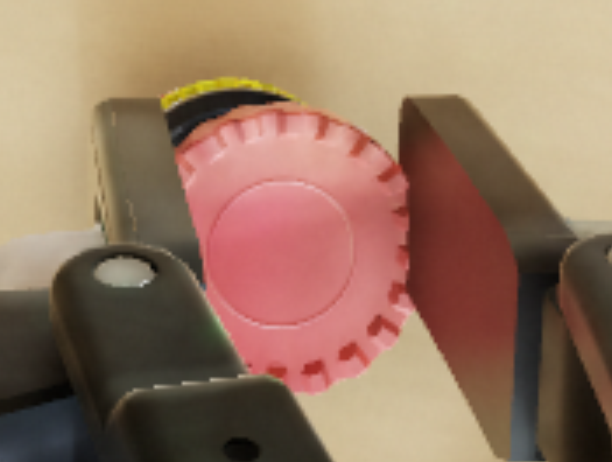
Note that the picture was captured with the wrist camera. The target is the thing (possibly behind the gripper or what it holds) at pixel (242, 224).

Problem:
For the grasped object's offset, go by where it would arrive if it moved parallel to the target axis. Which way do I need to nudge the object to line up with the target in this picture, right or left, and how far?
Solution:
Left, 2 mm
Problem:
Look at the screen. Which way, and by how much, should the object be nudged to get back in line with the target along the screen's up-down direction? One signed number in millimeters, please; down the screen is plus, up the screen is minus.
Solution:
-1 mm
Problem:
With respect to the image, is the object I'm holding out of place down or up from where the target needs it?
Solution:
down
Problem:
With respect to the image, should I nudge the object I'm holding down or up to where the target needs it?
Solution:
up
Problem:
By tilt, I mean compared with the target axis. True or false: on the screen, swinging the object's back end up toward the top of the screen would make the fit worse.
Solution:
False
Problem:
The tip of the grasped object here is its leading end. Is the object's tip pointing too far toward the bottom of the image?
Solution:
No
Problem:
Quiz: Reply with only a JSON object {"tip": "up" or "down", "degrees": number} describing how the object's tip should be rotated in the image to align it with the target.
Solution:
{"tip": "down", "degrees": 15}
